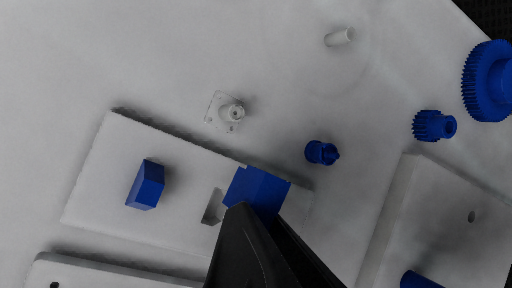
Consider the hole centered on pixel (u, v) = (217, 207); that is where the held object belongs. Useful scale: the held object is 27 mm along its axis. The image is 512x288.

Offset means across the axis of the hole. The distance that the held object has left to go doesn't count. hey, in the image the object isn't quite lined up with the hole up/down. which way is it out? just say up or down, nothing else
up
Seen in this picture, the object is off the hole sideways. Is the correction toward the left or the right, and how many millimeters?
Toward the left, 2.3 mm
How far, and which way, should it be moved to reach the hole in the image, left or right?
2.3 mm left
